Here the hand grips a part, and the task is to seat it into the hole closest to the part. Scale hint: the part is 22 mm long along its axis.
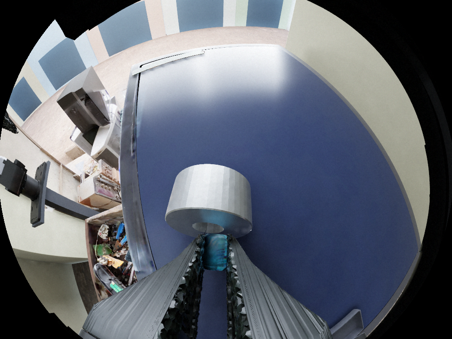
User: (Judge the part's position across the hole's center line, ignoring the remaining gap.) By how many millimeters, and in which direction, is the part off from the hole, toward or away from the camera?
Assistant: 4 mm toward the camera

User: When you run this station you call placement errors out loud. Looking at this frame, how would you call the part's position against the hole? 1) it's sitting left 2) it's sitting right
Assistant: 2

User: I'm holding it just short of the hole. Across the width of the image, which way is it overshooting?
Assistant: To the right.

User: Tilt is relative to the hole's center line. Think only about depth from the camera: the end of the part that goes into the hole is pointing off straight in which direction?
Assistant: Toward the camera
